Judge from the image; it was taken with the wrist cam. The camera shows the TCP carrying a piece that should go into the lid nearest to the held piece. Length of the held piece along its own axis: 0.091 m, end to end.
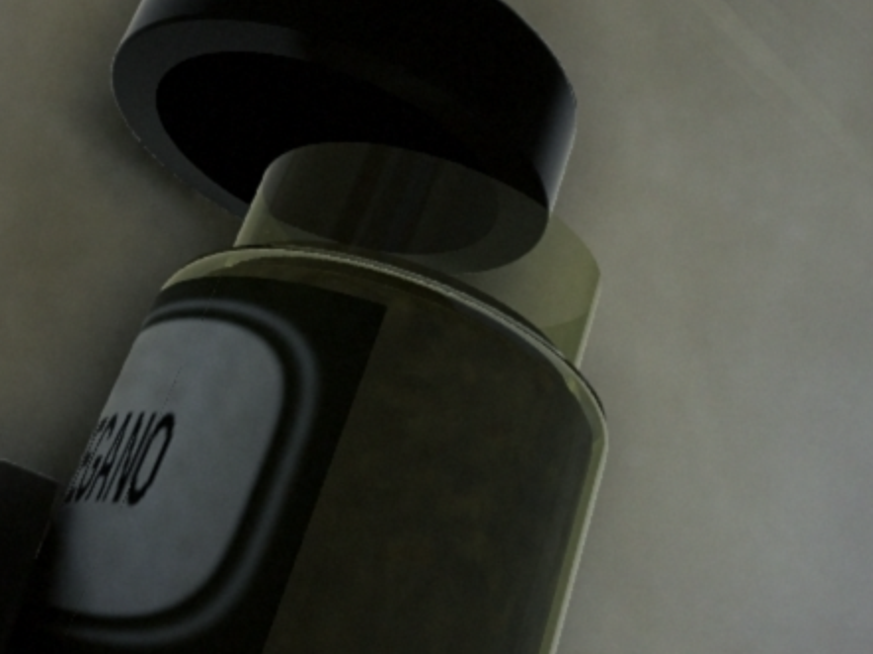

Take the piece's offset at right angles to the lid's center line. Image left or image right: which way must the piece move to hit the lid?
Image left

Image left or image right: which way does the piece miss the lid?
Image right

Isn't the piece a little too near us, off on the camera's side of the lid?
No

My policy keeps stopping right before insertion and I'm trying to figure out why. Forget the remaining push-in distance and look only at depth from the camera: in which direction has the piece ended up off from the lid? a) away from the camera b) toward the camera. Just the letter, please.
a
